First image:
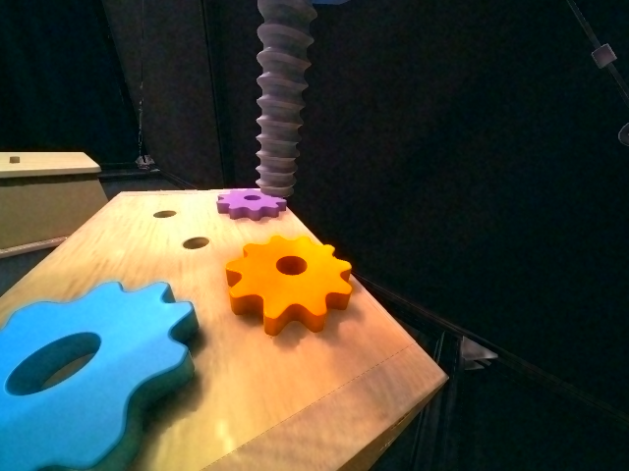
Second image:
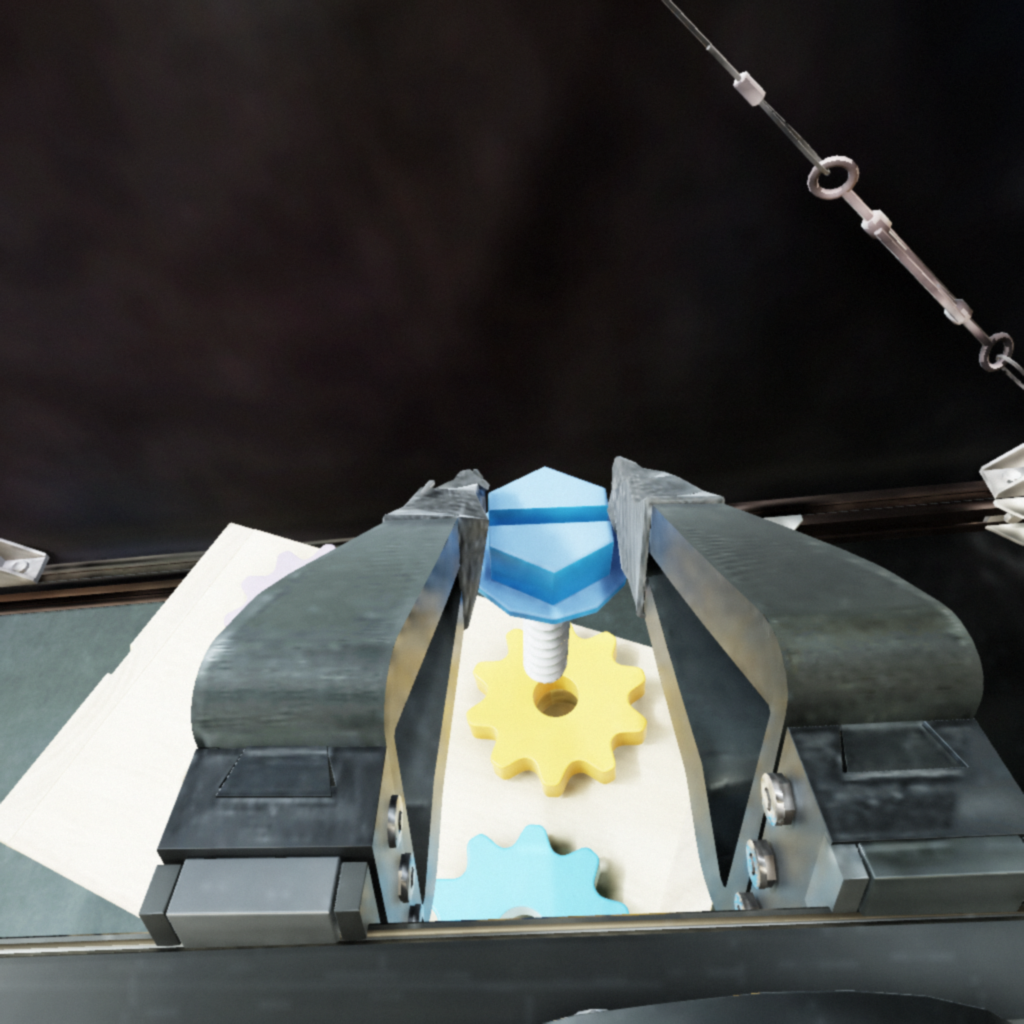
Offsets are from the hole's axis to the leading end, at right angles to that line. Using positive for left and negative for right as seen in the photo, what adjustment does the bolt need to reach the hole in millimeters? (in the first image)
-6.2 mm

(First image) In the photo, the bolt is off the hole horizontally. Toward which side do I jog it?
The right side

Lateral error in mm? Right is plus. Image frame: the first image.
-6.2 mm

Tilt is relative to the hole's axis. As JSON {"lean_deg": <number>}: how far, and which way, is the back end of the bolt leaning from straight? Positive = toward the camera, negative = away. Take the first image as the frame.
{"lean_deg": 3.9}

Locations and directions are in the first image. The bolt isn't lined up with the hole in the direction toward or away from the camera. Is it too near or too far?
Too near

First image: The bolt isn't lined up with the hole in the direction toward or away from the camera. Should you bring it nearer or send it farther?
Farther

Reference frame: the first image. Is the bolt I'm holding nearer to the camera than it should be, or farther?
It's nearer than it should be.

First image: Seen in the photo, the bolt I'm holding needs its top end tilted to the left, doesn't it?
Yes

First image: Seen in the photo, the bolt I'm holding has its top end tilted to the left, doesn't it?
No
